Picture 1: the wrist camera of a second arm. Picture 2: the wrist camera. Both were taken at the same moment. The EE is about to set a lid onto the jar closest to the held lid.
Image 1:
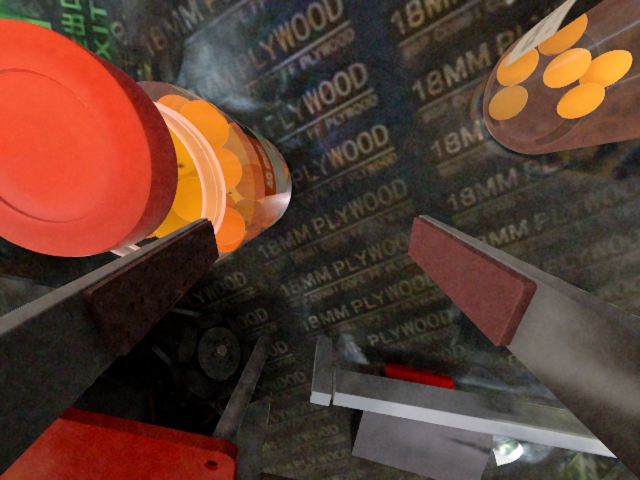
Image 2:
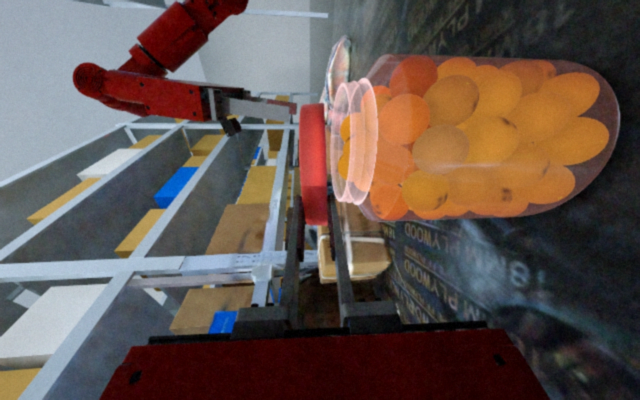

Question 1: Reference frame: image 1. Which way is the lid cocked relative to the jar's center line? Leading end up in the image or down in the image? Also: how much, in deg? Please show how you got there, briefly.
Leading end at [81, 158]
20 mm back along its center line: [40, 152]
If it were straight, that would be at [38, 154]
The difference has a component of 2.3 px up in the image
At about 2.0 px/mm, that's 2.3 / 2.0 = 1.2 mm
Its rear end leans asin(1.2 / 20) = 3° that way, so its leading end points down in the image
Answer: down, 3°
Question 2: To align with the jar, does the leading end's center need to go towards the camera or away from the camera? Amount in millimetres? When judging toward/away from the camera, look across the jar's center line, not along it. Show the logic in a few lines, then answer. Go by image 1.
Image 1: leading end at [81, 158], jar at [128, 187]
Image 2: leading end at [325, 167], jar at [337, 146]
Let g be the gap along the axis, d the offset away from image 1's camera, and s the offset downward in image 1
s ≈ -18.7 mm
In image 1 it looks 19.3 mm out along the axis: 0.73 g + 0.69 d + 0.04 s = 19.3
In image 2 it looks 13.4 mm out along the axis: 0.99 g - 0.17 d - 0.05 s = 13.4
Solving: g = 14.9 mm, d = 13.3 mm
Answer: towards, 13.3 mm
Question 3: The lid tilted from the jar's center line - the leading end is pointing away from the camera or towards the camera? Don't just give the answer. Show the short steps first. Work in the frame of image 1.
If it were straight, the lid would be seen about 52° from end-on
It's seen about 48° from end-on
Its rear end leans 52 - 48 = 4° towards the camera, so its leading end points away from the camera
Answer: away
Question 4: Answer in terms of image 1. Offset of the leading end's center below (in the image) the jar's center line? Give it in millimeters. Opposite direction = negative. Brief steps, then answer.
Leading end at [81, 158], jar at [128, 187]
Gap along the axis ≈ 15.0 mm
Pushed straight on, it lands at [105, 160]
Its miss has a component of 27.0 px up in the image
Scale that way ≈ 1.44 px/mm
Offset = 27.0 / 1.44 = 18.8 mm
Answer: -18.8
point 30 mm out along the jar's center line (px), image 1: [80, 188]
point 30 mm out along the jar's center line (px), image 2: [310, 146]
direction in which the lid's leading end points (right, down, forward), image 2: [1.00, -0.03, -0.01]
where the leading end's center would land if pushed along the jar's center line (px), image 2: [338, 167]
